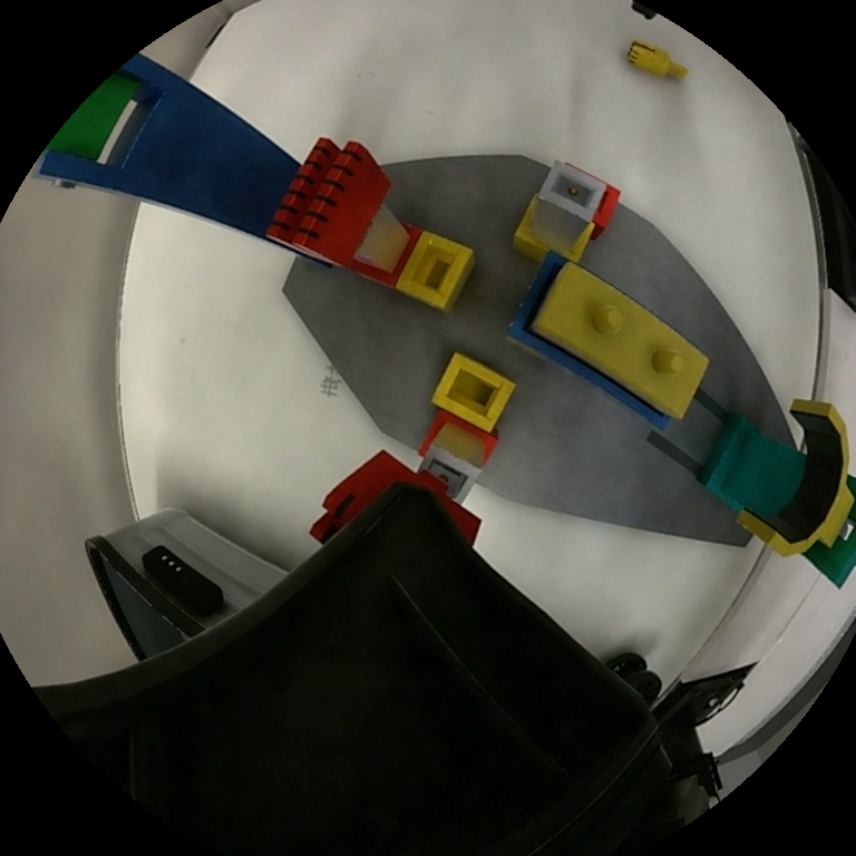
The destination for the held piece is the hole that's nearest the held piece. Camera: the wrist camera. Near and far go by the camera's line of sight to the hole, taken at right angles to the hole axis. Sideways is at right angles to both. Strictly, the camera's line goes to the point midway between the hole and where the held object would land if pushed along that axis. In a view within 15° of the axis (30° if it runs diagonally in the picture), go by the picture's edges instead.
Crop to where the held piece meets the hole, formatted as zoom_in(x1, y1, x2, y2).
zoom_in(380, 420, 500, 540)
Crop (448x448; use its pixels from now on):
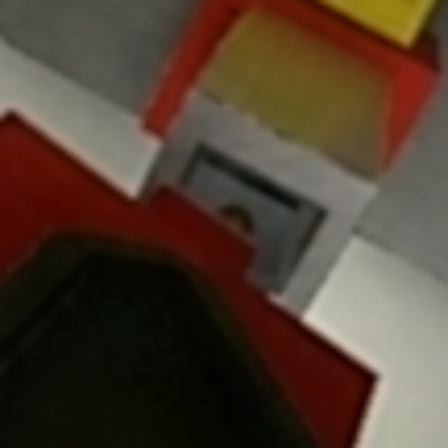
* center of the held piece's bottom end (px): (204, 225)
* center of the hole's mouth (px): (240, 220)
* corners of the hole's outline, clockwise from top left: (201, 146), (324, 212), (277, 292), (158, 227)
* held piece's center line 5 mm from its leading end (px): (189, 246)
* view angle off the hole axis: 23.2 degrees
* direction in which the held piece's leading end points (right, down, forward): [0.31, -0.28, 0.91]
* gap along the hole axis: 1.3 mm
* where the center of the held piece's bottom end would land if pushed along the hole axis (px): (206, 220)
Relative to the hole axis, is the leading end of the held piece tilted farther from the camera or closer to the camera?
closer
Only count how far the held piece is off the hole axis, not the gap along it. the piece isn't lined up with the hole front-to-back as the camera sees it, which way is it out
back, away from the camera
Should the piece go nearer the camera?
Yes
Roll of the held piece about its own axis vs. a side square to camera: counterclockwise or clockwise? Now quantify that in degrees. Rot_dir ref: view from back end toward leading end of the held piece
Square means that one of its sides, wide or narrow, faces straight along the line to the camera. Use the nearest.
1.2 degrees clockwise
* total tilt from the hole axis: 8.2 degrees
